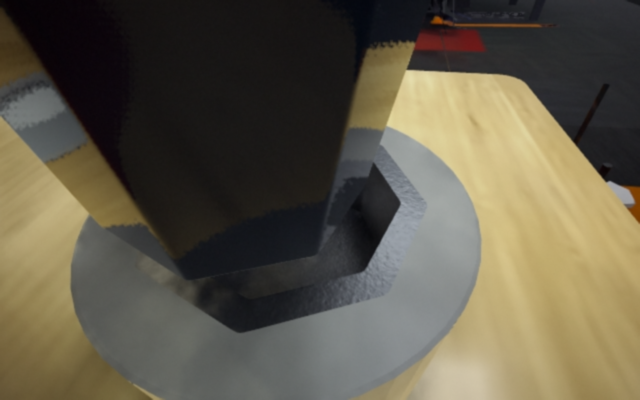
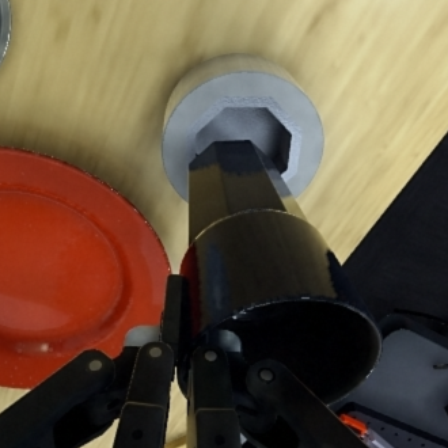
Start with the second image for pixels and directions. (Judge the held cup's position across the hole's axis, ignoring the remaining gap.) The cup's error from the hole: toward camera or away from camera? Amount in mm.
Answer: Away from camera, 5.9 mm.
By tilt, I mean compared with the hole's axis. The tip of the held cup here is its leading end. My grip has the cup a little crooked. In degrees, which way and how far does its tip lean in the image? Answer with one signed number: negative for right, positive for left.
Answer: 2°
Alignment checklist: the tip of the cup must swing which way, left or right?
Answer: right
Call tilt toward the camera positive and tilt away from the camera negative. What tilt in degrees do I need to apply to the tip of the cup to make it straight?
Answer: -6°
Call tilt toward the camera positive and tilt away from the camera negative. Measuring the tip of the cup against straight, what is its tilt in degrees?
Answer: +6°
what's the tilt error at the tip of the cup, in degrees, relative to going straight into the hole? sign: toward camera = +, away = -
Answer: +6°
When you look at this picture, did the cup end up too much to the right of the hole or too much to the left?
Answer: left
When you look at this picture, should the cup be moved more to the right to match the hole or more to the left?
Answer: right
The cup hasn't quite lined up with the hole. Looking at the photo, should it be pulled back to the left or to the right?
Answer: It should be pulled back to the right.
